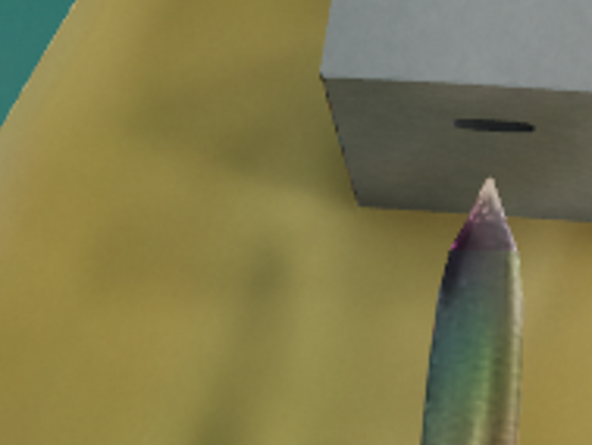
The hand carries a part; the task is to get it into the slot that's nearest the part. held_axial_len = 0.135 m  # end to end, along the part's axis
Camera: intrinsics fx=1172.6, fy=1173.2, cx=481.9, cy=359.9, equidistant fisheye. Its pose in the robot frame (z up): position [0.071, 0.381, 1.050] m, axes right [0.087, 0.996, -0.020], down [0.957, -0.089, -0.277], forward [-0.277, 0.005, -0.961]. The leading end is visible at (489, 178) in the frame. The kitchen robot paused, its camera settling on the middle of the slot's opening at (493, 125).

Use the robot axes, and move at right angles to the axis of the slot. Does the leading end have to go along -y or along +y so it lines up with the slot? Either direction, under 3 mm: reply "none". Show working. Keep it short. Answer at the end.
Move right ≈ -0.1 mm, along [0.17, 0.98, -0.05]
Move to the far side ≈ 5.3 mm, along [-0.01, -0.05, -1.00]
y: -0.1 × 0.98 + 5.3 × -0.05 = -0.4 mm
=> none
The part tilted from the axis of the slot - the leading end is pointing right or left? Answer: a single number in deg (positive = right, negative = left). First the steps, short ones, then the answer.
Leading end at (489, 178)
30 mm back along its center line: (477, 331)
If it were straight, that would be at (476, 341)
The difference has a component of 0.1 px right
At about 6.06 px/mm, that's 0.1 / 6.06 = 0.0 mm
Its tail end leans asin(0.0 / 30) = 0° that way
=> 0
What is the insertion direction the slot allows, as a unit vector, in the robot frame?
[-0.99, 0.17, 0.00]
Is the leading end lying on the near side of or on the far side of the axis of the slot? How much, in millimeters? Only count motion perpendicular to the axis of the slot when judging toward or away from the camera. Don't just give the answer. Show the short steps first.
Leading end at (489, 178), slot at (493, 125)
Gap along the axis ≈ 13.1 mm
Pushed straight in, it lands at (495, 112)
Its miss has a component of 13.5 px to the near side
Scale that way ≈ 2.54 px/mm
Offset = 13.5 / 2.54 = 5.3 mm
=> Near side, 5.3 mm
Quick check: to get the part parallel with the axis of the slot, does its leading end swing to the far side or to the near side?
Near side
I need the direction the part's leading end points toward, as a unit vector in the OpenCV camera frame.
[0.07, -0.91, 0.41]
